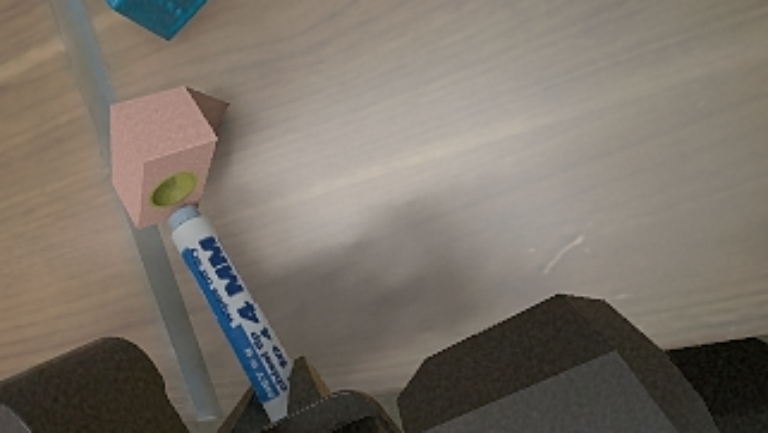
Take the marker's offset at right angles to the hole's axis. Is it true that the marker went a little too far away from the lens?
Yes

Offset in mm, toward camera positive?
-11.5 mm

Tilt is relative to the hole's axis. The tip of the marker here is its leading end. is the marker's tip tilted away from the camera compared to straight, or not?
no
